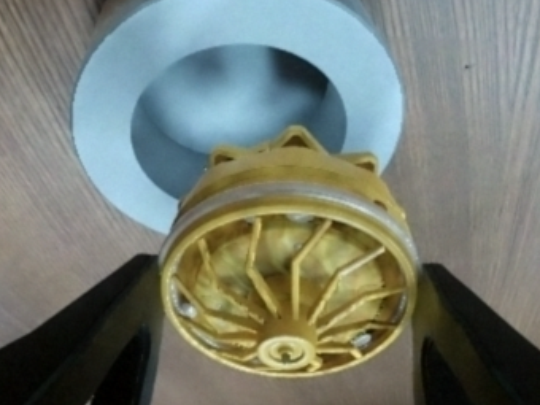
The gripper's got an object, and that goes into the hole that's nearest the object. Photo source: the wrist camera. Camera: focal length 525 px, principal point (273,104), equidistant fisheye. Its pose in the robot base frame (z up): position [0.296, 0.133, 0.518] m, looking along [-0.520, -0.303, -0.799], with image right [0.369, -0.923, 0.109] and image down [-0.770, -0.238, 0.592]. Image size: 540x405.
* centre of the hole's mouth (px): (239,139)
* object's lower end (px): (290,223)
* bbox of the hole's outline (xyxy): [130, 43, 346, 212]
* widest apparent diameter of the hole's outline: 217 px
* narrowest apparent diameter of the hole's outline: 168 px
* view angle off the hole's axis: 40°
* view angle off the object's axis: 39°
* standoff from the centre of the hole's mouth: 19.9 mm
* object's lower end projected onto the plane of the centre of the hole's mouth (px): (280,162)
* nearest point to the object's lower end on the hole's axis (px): (245,200)

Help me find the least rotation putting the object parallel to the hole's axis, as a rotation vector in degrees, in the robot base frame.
[12, -6, 0]

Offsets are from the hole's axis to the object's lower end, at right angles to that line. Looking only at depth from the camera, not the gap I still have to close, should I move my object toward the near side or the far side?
Toward the near side.

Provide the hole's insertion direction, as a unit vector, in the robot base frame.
[0.00, 0.00, -1.00]

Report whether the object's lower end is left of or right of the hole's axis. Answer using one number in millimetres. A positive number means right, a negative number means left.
9.0

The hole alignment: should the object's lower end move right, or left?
left

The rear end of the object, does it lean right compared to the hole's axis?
no

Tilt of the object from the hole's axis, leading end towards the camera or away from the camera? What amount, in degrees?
away, 11°

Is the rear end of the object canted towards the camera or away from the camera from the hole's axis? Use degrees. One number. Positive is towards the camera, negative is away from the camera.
11

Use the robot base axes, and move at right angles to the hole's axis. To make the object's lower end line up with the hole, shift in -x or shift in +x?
+x
